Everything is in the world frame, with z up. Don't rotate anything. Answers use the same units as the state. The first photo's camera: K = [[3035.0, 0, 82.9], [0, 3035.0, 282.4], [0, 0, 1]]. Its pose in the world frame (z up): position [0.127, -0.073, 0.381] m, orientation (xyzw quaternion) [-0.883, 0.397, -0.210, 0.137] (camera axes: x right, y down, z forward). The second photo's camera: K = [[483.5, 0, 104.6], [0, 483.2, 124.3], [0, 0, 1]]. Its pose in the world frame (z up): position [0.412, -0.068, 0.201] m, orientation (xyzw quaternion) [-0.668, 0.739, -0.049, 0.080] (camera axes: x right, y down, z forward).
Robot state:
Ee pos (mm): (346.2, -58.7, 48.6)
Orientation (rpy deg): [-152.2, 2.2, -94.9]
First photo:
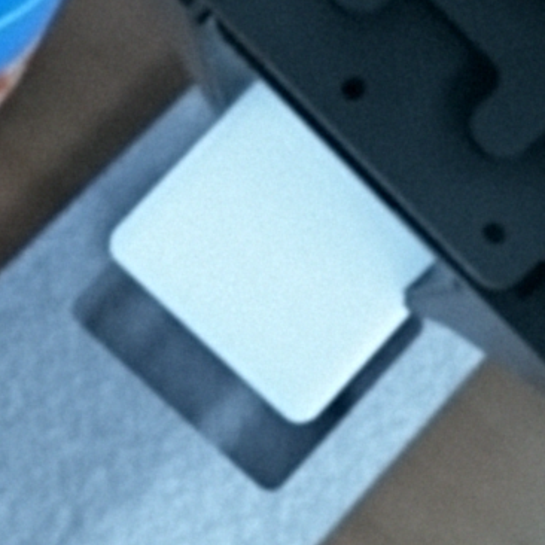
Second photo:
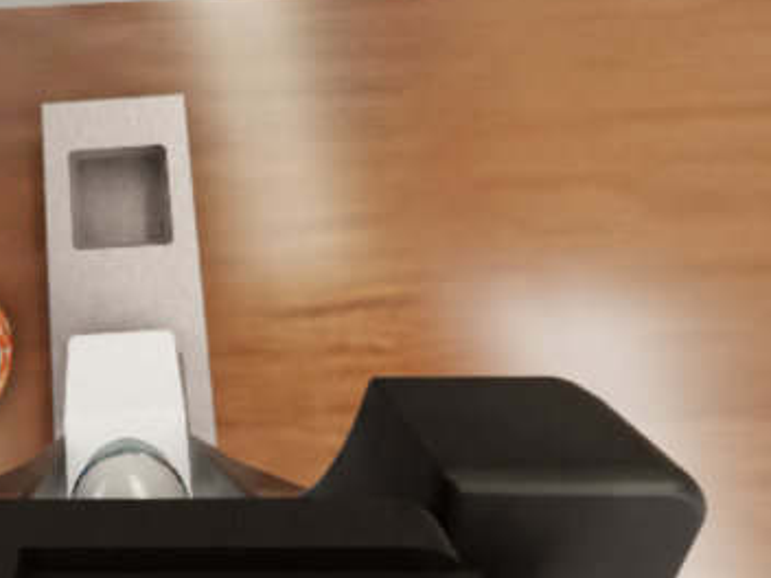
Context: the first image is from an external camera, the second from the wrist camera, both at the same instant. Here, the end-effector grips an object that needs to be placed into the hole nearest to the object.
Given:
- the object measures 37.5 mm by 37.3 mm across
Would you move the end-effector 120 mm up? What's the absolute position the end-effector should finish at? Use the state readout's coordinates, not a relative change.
(346.2, -58.7, 168.6)
